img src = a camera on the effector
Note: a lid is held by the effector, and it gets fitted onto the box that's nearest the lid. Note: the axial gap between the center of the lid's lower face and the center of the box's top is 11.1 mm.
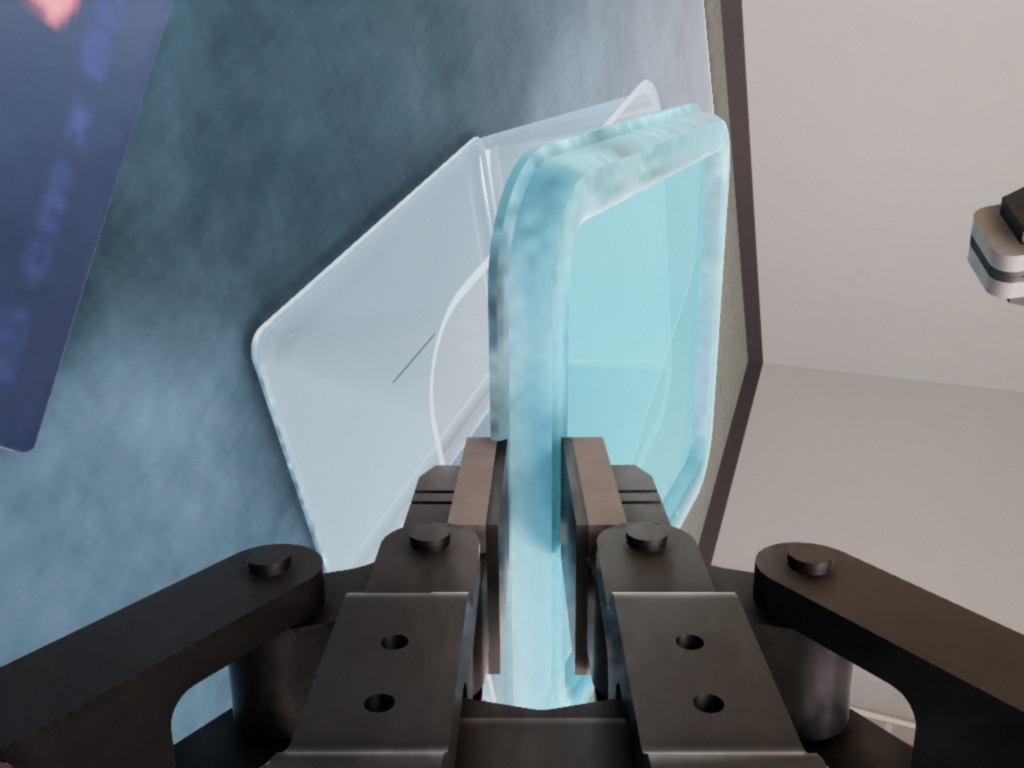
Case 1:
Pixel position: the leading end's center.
(621, 375)

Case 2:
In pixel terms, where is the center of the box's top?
(587, 379)

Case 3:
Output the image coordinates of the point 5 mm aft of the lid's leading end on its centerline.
(642, 378)

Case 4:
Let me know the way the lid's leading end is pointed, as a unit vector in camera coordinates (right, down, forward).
[-0.92, -0.12, 0.37]

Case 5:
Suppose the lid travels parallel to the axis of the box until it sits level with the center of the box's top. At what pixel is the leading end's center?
(576, 370)

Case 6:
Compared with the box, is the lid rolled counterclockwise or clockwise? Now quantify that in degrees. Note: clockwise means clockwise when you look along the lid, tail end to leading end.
Clockwise, 15.8 degrees

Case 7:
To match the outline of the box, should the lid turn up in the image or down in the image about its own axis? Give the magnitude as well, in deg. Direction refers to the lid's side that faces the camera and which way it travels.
Down, 15.8 degrees

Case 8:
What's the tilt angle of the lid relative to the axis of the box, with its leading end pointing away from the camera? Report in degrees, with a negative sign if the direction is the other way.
-1.3

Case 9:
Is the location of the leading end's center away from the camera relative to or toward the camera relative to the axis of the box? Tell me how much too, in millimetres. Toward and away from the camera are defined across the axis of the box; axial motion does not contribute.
Toward, 9.4 mm
